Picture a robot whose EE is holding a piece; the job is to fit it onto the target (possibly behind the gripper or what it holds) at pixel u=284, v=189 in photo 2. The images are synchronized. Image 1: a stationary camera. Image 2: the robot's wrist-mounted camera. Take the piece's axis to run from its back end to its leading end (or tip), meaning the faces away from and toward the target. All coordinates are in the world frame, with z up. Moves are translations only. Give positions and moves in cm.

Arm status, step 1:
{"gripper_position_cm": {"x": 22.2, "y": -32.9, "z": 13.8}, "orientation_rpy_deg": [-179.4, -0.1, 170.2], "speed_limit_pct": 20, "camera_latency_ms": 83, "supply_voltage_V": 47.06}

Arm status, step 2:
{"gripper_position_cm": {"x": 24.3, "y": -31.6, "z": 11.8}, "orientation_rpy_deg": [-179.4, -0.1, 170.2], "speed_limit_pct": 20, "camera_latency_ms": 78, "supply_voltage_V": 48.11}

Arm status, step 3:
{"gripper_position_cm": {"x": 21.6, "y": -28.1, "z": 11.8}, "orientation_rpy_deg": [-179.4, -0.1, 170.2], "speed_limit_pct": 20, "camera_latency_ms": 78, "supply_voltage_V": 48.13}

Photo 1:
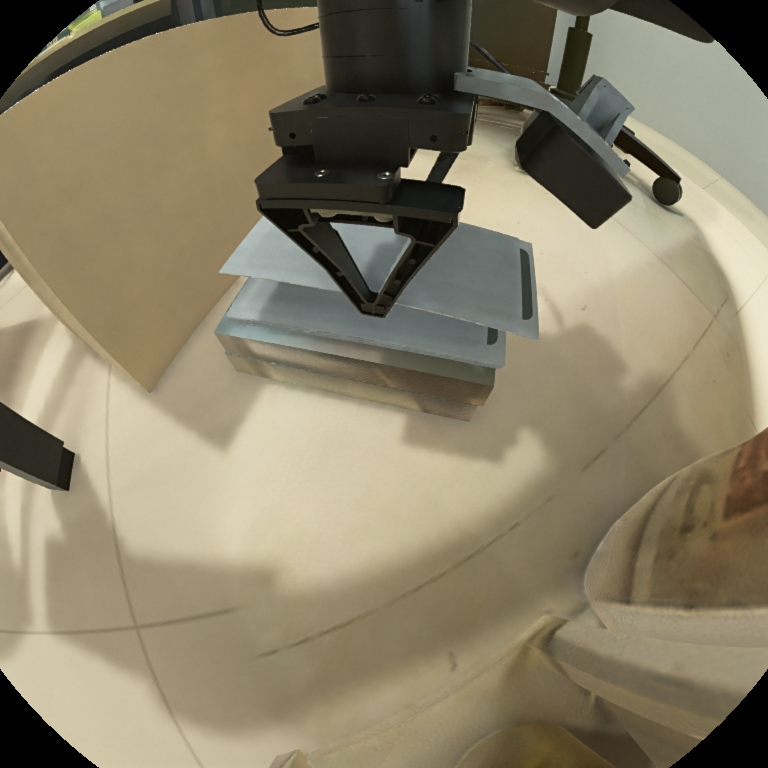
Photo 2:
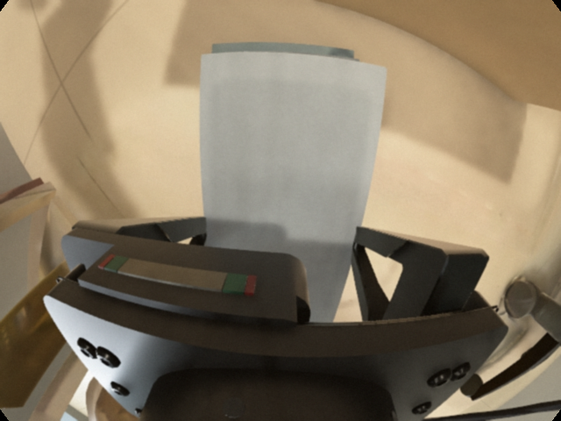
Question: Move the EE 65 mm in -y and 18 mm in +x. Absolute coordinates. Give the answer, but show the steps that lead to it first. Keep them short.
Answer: Now at {"x": 21.6, "y": -28.1, "z": 11.8}
Move by {"x": 1.8, "y": -6.5, "z": 0.0}
x: 21.6 + 1.8 = 23.4
y: -28.1 - 6.5 = -34.6
z: 11.8 + 0.0 = 11.8
=> {"x": 23.4, "y": -34.6, "z": 11.8}
